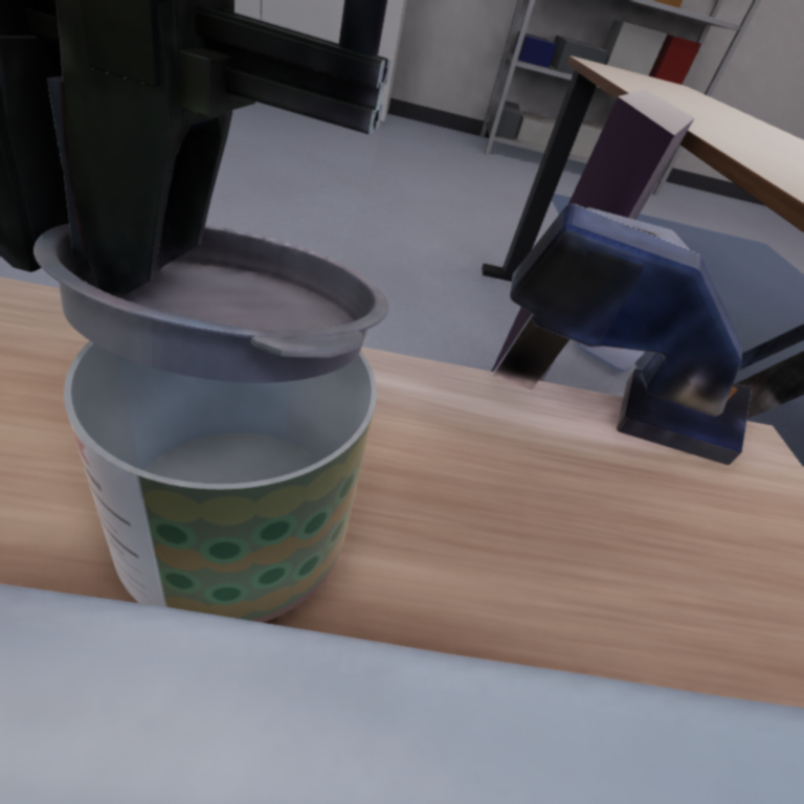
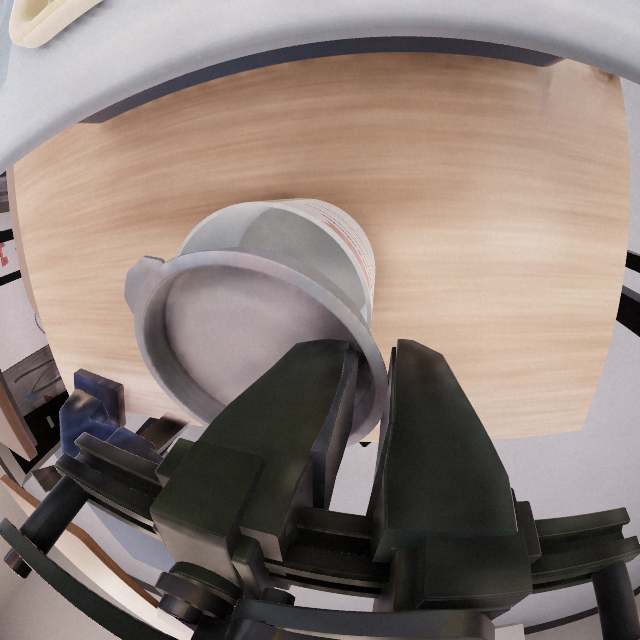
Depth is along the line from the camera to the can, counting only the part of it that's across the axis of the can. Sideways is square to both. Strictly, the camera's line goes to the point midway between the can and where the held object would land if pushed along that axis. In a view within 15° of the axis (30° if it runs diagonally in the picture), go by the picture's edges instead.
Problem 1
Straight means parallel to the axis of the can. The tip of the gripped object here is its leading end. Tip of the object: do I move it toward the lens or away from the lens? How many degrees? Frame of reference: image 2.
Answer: Away from the lens, 11°
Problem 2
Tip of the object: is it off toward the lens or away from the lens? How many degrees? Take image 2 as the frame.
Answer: Toward the lens, 11°
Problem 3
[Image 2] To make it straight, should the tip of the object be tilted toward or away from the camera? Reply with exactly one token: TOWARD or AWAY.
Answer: AWAY
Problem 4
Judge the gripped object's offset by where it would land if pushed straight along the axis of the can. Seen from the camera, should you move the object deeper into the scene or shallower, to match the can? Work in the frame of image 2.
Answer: Shallower
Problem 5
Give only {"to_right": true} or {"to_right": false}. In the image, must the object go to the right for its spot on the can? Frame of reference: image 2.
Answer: {"to_right": false}
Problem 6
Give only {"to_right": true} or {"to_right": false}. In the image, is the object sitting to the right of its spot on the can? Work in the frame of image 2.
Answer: {"to_right": true}
